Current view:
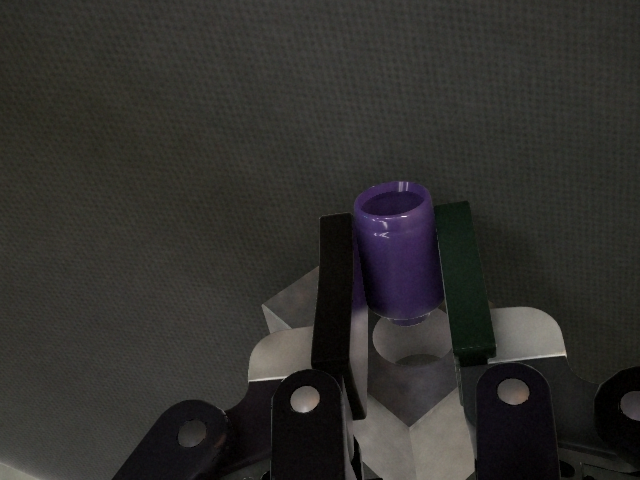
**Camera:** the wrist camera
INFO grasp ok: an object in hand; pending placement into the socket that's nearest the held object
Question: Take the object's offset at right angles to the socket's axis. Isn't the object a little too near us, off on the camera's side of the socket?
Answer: No

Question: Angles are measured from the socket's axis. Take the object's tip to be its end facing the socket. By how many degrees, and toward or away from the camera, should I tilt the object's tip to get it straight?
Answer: 9 degrees, away from the camera.

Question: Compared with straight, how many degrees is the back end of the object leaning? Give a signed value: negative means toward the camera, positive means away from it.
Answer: +9°

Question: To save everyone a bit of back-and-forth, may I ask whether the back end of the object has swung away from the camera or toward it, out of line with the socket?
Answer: Away
